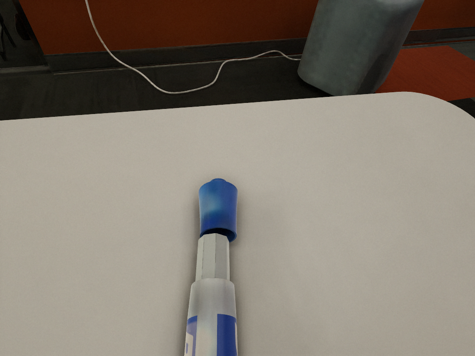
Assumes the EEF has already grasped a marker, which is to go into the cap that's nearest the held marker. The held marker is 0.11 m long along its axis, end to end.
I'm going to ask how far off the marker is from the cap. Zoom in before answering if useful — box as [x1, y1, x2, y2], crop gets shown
[120, 180, 290, 350]
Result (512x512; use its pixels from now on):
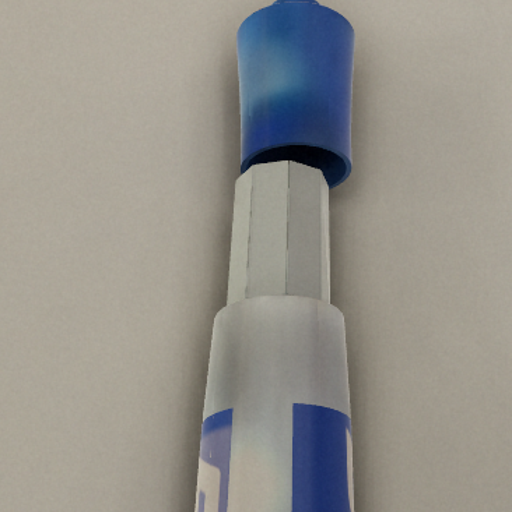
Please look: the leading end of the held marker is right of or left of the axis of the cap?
Left
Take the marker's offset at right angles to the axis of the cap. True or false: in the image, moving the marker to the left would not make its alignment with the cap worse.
False
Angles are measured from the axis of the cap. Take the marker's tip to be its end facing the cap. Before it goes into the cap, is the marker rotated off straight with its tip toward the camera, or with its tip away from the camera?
It's rotated with its tip away from the camera.
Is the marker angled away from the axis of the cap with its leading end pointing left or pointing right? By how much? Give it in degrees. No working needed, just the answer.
Right, 1°
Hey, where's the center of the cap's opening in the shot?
(296, 170)
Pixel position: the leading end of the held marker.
(282, 184)
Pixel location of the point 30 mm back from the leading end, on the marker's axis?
(276, 418)
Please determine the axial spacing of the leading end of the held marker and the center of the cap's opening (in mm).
2.3 mm
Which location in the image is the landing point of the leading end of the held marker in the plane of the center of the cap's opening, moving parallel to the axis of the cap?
(282, 168)
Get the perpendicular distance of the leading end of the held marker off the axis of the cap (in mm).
2.0 mm
